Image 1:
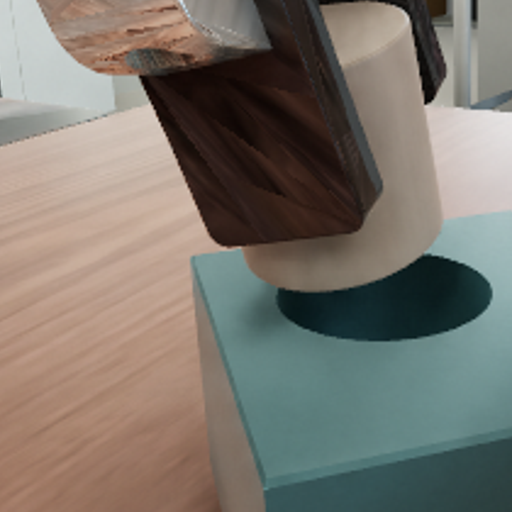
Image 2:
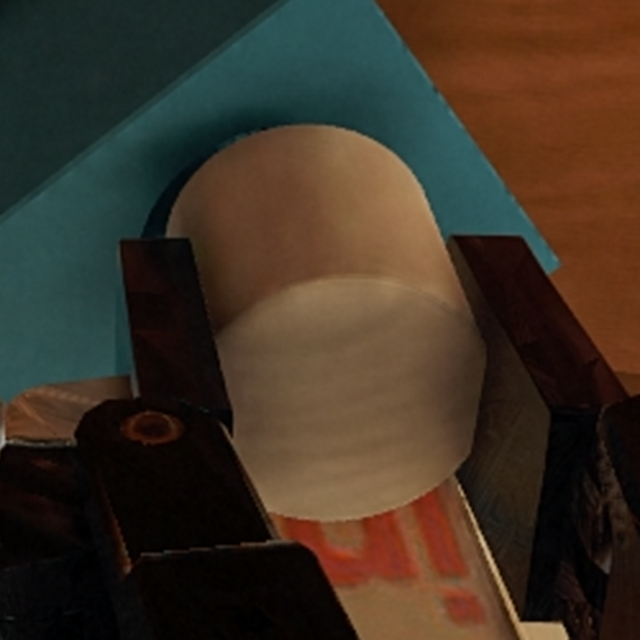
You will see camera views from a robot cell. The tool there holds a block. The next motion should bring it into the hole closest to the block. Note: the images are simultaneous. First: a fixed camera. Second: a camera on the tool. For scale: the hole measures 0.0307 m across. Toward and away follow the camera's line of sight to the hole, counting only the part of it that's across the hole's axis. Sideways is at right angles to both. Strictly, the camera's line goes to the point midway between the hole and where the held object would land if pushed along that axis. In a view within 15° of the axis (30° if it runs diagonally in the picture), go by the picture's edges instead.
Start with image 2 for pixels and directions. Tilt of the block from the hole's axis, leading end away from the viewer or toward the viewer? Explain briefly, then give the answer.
Leading end at (297, 240)
20 mm back along its center line: (325, 346)
If it were straight, that would be at (369, 356)
The difference has a component of 26.1 px toward the viewer
At about 7.09 px/mm, that's 26.1 / 7.09 = 3.7 mm
Its tail end leans asin(3.7 / 20) = 11° that way, so its leading end points away from the viewer
Answer: Away
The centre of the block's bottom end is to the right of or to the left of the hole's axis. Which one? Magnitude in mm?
Right, 2.9 mm
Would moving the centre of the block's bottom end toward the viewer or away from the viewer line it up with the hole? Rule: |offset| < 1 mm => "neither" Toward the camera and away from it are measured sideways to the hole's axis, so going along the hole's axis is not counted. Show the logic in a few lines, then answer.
Image 2: leading end at (297, 240), hole at (265, 239)
Image 1: leading end at (343, 232), hole at (383, 291)
Let g be the gap along the axis, d the offset away from image 2's camera, and s the offset to the right in image 2
s ≈ 2.9 mm
In image 2 it looks 1.8 mm out along the axis: 0.67 g + 0.75 d - 0.01 s = 1.8
In image 1 it looks -5.4 mm across the axis (right is positive): 0.98 d - 0.19 s = -5.4
Solving: g = 8.3 mm, d = -4.9 mm
Answer: Away
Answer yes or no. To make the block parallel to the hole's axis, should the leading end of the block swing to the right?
No
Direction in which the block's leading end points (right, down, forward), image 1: [0.21, 0.87, 0.45]
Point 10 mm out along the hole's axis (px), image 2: (297, 291)
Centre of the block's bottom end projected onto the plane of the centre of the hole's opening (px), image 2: (270, 197)
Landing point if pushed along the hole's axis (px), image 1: (345, 286)
